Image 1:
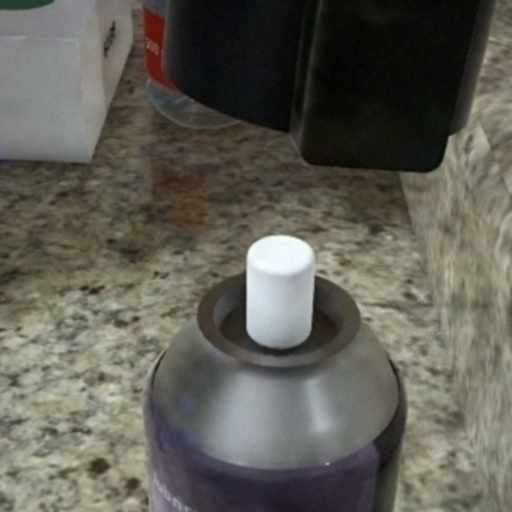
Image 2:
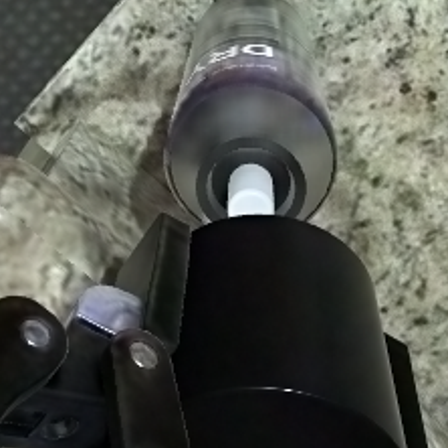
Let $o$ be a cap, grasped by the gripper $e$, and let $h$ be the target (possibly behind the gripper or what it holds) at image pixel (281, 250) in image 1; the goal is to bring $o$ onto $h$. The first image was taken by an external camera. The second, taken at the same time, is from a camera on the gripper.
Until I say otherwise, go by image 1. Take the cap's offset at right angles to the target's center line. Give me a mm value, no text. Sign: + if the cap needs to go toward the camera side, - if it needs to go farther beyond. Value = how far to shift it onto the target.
8.6
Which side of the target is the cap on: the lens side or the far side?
the far side
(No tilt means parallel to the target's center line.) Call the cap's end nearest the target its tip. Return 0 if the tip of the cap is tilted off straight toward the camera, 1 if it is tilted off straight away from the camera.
0
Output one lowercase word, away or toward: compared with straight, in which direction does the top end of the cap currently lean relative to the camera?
away
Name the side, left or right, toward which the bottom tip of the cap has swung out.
left
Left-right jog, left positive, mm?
4.9 mm
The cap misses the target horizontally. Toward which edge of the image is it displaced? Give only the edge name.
right
